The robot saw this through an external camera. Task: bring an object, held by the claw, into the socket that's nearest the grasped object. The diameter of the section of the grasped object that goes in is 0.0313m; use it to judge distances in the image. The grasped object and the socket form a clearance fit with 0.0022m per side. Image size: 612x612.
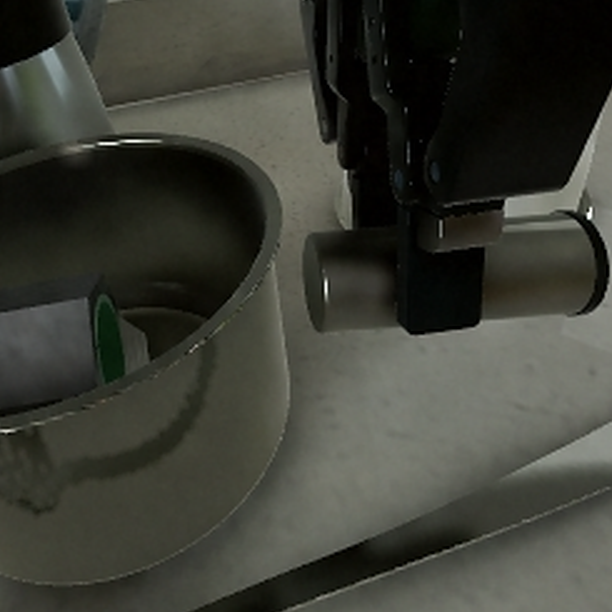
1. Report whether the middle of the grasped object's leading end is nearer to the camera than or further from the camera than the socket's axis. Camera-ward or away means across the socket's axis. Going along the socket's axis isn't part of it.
nearer
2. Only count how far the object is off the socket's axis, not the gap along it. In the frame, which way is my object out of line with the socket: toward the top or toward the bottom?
top
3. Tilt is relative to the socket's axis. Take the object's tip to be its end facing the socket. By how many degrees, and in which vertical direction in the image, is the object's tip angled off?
5.2° up
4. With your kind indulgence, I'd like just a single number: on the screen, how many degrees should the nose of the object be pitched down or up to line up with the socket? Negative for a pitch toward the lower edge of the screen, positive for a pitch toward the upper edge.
-5.2°
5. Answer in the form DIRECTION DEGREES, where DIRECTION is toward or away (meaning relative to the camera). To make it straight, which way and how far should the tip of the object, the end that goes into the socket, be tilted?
away 4.2
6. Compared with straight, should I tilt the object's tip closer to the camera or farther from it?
Farther from the camera.
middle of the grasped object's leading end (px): [311, 283]
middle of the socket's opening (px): [111, 351]
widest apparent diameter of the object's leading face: 102 px
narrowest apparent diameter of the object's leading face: 20 px
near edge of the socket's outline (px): [99, 354]
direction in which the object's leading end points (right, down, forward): [-1.00, 0.08, -0.02]
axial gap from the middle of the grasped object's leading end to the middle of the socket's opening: 70 mm
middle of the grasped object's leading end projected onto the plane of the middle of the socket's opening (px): [89, 322]
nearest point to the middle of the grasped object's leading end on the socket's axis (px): [309, 316]
